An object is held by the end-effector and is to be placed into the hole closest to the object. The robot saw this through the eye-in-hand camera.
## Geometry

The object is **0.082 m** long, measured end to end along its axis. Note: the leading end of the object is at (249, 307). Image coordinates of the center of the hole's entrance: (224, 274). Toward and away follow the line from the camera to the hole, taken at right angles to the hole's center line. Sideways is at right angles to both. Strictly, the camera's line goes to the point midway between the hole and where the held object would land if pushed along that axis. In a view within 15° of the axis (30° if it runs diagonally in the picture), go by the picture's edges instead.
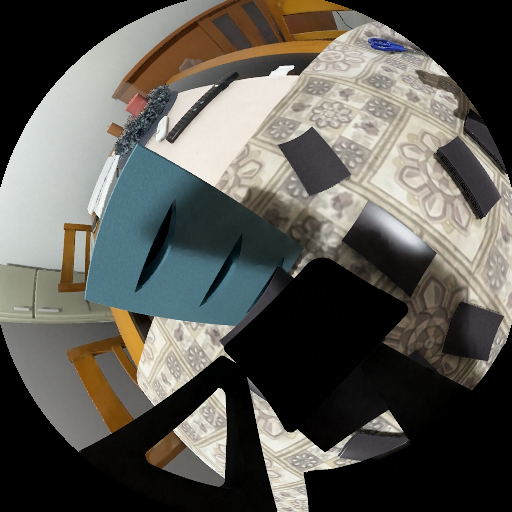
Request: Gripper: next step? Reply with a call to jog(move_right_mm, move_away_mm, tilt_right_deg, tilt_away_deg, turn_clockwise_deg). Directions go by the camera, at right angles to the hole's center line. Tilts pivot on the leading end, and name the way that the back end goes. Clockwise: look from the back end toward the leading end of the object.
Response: jog(0.2, 2.0, -3, -15, 0)

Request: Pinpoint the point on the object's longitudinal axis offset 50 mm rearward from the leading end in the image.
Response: (324, 385)

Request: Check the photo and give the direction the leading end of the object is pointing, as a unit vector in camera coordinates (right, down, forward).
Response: [-0.63, -0.58, 0.51]

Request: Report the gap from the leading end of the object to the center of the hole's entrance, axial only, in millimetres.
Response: 32 mm

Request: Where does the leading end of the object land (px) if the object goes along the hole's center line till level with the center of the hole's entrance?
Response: (222, 272)

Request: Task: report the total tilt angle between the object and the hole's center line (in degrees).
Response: 15.0°
